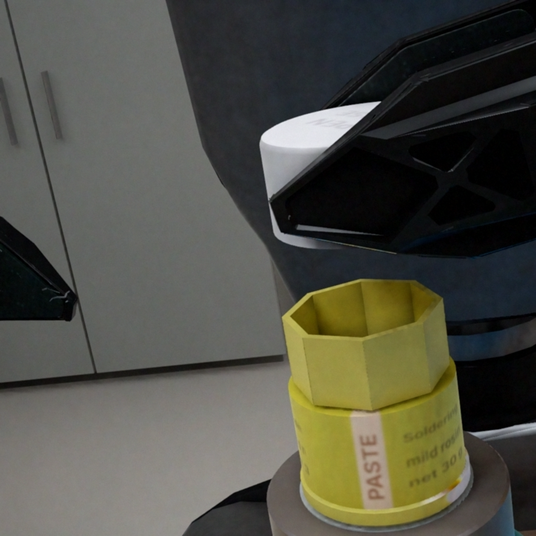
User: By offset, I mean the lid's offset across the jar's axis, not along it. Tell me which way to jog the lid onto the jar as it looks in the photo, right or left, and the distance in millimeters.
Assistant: Left, 3.6 millimeters
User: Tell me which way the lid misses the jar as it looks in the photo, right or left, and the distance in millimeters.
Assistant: Right, 3.6 millimeters
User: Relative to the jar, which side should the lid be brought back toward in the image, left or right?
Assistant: Left
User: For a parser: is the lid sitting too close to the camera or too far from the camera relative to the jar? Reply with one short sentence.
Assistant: It is too close to the camera.
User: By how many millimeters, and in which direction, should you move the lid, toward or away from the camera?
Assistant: 4.4 mm away from the camera
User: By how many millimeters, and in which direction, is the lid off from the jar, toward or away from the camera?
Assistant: 4.4 mm toward the camera
